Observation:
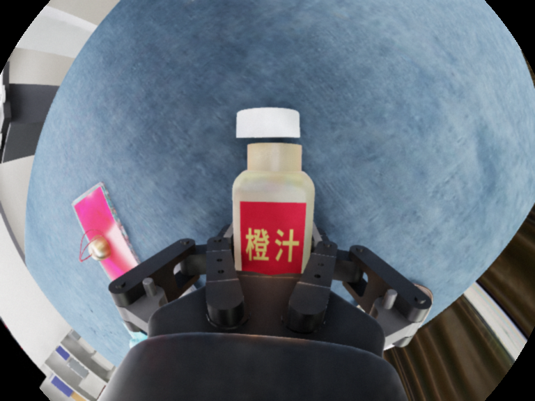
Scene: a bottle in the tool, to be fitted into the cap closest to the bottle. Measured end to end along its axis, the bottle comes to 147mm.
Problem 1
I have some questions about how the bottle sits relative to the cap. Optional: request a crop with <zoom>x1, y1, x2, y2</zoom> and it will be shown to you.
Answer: <zoom>160, 100, 350, 290</zoom>
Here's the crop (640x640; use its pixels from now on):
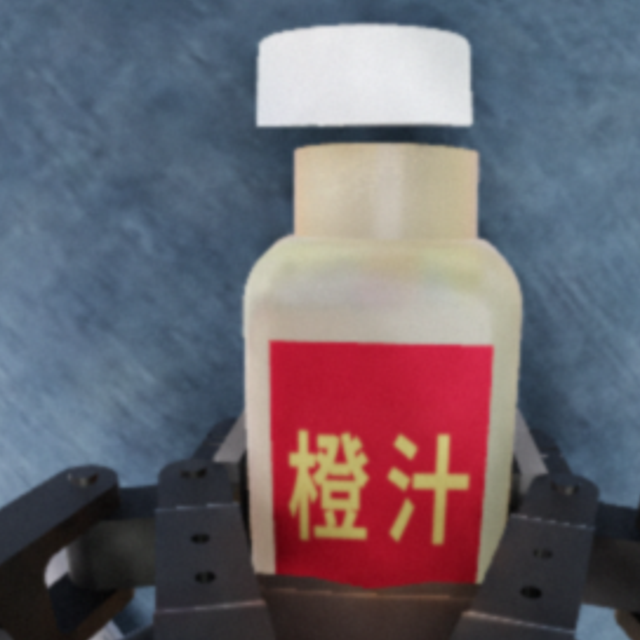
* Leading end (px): [386, 151]
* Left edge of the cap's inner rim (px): [269, 126]
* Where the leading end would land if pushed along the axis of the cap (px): [386, 124]
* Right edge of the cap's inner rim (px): [460, 124]

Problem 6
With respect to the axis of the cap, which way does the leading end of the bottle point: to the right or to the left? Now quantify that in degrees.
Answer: 1° right

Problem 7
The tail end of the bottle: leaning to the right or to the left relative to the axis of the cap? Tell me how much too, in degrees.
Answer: 1° left
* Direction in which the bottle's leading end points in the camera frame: [0.01, -0.98, -0.18]

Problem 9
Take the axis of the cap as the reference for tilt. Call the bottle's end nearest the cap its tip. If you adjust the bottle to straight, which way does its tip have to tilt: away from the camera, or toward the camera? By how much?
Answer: Toward the camera, 7 degrees

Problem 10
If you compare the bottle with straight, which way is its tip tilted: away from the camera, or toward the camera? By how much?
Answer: Away from the camera, 7 degrees
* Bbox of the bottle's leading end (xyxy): [294, 142, 478, 159]
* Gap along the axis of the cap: 5.4 mm
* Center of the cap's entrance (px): [364, 124]
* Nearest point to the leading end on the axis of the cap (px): [364, 152]

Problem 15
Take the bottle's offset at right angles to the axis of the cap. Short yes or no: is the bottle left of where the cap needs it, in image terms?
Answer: No

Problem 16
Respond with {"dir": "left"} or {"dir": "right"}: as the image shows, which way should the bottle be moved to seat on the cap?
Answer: {"dir": "left"}
